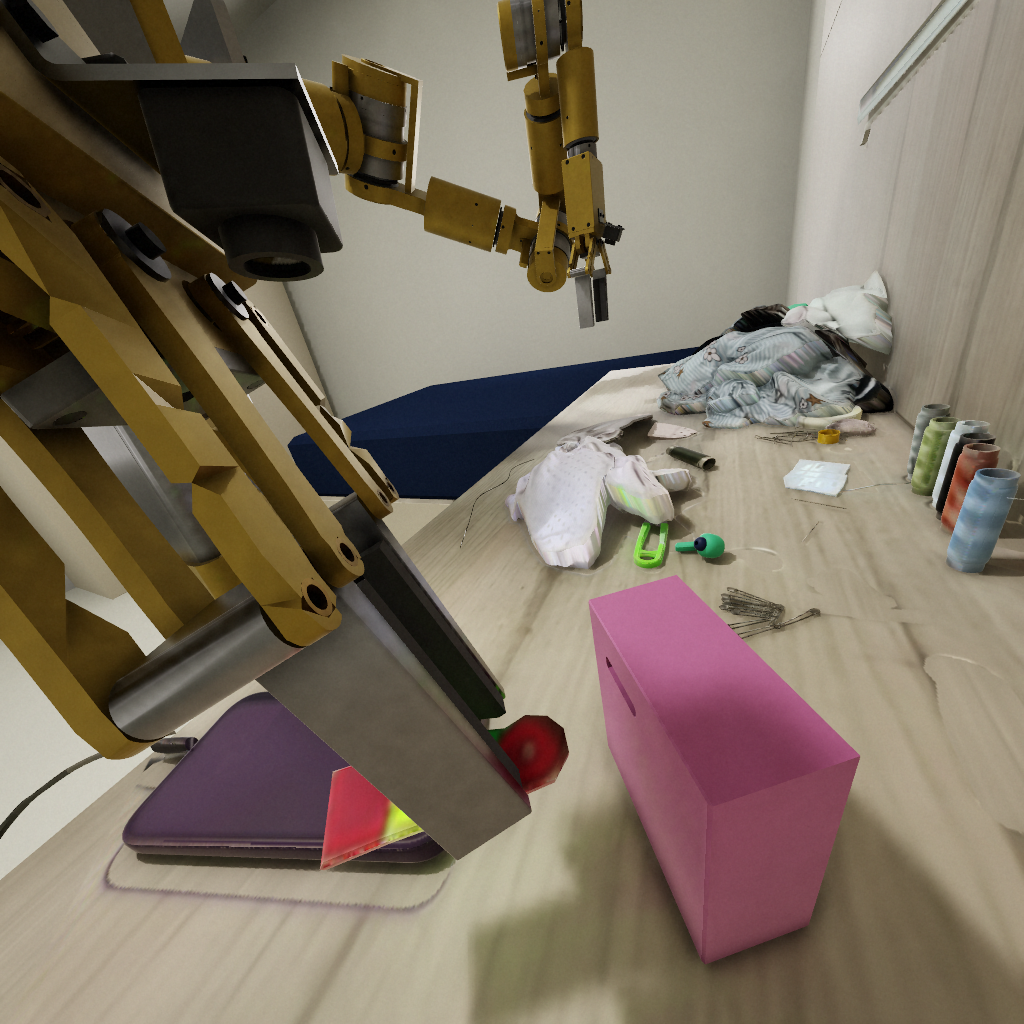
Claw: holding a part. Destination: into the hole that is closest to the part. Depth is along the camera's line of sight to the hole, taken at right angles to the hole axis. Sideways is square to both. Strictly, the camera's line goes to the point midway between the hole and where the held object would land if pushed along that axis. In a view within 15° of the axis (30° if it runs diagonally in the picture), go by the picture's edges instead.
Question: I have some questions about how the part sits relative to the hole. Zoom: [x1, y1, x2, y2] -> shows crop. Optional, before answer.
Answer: [270, 490, 700, 920]
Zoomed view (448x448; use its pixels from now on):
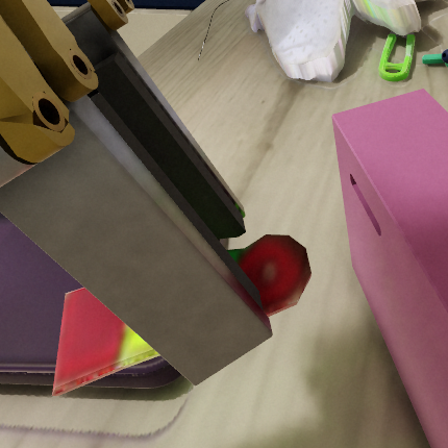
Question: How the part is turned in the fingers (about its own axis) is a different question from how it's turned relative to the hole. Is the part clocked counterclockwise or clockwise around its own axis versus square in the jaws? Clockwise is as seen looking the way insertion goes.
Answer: clockwise
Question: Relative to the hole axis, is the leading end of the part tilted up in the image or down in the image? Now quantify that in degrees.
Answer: up, 1°
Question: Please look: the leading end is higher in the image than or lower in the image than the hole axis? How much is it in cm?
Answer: lower, 0.96 cm
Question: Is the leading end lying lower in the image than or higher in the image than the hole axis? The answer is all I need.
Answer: lower
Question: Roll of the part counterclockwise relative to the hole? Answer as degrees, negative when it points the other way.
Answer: -11
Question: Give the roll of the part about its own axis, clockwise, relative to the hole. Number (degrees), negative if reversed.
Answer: 11
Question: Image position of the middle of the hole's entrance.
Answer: [364, 203]
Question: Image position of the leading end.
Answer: [309, 259]
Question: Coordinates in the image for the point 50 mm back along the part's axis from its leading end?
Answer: [138, 317]
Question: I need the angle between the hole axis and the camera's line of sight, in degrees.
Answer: 78°
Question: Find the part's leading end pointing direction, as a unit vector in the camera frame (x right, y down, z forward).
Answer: [0.96, -0.26, 0.10]
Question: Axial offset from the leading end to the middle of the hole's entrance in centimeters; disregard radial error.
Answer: 2.05 cm
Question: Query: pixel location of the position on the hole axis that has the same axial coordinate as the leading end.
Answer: [299, 223]
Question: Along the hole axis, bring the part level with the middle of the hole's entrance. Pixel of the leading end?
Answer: [376, 238]
